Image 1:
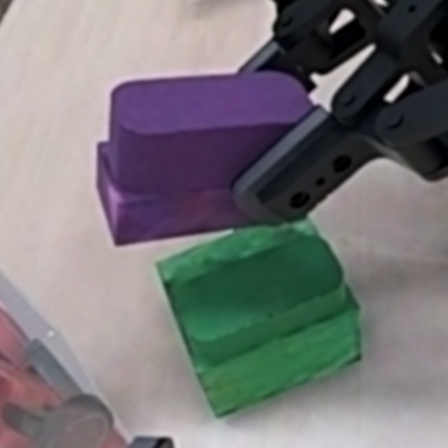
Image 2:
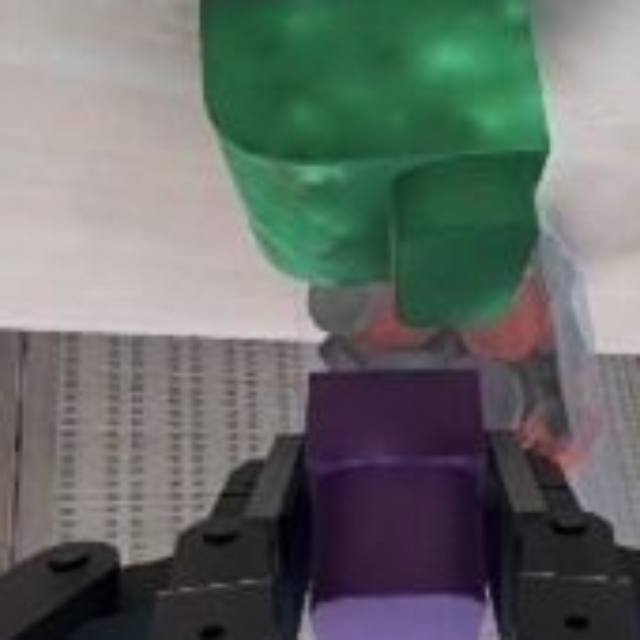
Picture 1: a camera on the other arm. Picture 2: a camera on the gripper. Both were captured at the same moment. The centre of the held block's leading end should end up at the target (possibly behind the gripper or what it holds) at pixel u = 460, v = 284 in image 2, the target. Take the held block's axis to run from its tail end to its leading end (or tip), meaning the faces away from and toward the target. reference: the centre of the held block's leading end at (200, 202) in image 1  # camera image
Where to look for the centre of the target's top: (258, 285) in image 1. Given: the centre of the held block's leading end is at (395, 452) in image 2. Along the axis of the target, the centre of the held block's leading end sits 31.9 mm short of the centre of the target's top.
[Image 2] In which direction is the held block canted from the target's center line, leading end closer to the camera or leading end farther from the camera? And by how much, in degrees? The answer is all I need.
19 deg farther
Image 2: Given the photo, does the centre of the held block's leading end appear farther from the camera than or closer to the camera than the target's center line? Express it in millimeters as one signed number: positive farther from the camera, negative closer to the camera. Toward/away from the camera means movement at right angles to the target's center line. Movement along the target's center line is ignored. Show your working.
Image 2: leading end at (395, 452), target at (460, 284)
Image 1: leading end at (200, 202), target at (258, 285)
Let g be the gap along the axis, d the offset away from image 2's camera, and s the offset to the right in image 2
s ≈ -17.2 mm
In image 2 it looks 32.6 mm out along the axis: 0.94 g + 0.34 d + 0.02 s = 32.6
In image 1 it looks -12.5 mm across the axis (right is positive): -0.97 d + 0.24 s = -12.5
Solving: g = 31.9 mm, d = 8.6 mm
=> +8.6
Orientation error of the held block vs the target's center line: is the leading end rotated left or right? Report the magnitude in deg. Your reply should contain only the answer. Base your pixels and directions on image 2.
3 deg right
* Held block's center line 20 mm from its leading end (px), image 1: (207, 151)
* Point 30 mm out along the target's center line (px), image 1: (246, 231)
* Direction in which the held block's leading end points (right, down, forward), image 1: [-0.25, 0.65, 0.72]
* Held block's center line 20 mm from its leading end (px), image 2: (397, 546)
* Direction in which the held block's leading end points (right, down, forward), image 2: [-0.03, -0.79, 0.61]
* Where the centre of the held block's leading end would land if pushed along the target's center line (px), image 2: (381, 306)
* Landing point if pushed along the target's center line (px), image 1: (216, 259)
